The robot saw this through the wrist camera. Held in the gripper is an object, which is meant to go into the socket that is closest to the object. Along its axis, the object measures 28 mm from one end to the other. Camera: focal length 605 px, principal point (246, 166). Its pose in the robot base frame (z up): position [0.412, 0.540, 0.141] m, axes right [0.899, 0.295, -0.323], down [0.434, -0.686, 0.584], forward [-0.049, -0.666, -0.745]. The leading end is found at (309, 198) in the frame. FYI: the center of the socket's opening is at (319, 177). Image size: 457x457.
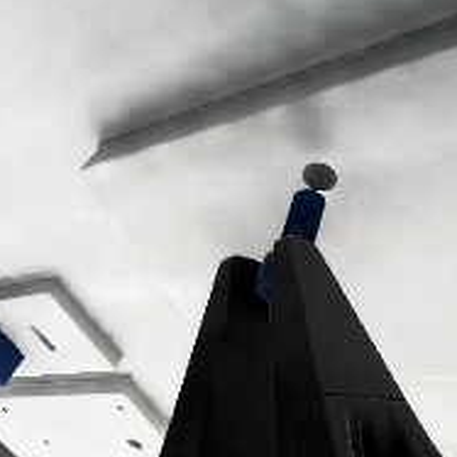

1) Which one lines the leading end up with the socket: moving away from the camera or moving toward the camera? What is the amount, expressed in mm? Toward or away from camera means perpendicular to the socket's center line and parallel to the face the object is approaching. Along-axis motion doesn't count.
0.0 mm
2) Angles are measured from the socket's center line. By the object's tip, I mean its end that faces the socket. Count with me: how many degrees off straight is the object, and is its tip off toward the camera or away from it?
9 degrees, toward the camera.
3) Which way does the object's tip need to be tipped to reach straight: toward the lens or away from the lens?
Away from the lens, by 9°.
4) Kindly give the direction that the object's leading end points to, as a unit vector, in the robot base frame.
[-0.09, 0.15, -0.98]
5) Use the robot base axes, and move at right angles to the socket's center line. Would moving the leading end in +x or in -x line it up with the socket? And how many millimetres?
+x, 0.3 mm
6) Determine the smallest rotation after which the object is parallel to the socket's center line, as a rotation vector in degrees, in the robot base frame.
[-9, -5, 0]
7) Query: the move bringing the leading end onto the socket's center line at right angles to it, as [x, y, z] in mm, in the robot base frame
[0.3, 0.0, 0.0]
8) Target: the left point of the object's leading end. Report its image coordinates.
(294, 193)
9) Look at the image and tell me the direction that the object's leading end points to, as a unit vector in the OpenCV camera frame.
[0.28, -0.72, 0.64]
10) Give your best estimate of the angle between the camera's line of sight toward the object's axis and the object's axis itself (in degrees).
51°
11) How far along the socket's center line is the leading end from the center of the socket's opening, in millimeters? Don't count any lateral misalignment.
9.0 mm
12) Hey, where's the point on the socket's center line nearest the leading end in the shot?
(310, 198)
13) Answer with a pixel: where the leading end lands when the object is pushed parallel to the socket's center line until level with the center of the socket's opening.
(318, 176)
